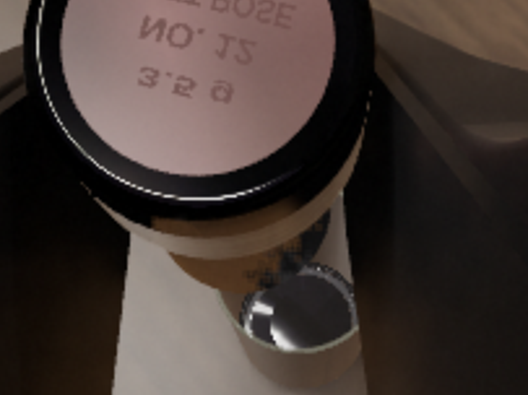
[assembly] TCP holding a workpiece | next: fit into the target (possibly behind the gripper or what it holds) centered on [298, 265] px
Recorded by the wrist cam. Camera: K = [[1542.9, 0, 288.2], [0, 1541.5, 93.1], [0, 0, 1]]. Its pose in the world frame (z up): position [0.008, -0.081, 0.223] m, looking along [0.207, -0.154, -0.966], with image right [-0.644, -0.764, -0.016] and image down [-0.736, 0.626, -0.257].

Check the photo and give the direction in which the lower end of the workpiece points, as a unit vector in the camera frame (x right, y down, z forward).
[0.01, 0.21, 0.98]
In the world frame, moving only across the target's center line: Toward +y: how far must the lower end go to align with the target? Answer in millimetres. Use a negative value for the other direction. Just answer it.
-2.9
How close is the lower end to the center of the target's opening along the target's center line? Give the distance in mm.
Hard to tell when looking along the axis: probably 19 to 37 mm. A side view would help.
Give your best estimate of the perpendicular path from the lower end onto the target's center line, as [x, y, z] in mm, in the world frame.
[-3.9, -2.9, 0.0]
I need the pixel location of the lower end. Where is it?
(242, 205)
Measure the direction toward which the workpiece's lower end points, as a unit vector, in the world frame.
[0.04, -0.03, -1.00]
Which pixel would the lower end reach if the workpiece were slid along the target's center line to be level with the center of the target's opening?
(254, 255)
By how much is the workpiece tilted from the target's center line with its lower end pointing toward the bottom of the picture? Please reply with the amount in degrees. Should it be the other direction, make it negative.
-3
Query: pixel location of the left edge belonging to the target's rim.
(215, 265)
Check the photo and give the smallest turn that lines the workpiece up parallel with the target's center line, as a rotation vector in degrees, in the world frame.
[1, 2, 0]
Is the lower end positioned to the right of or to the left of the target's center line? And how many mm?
left, 4.7 mm
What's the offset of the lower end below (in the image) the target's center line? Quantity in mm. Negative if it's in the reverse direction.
-1.1
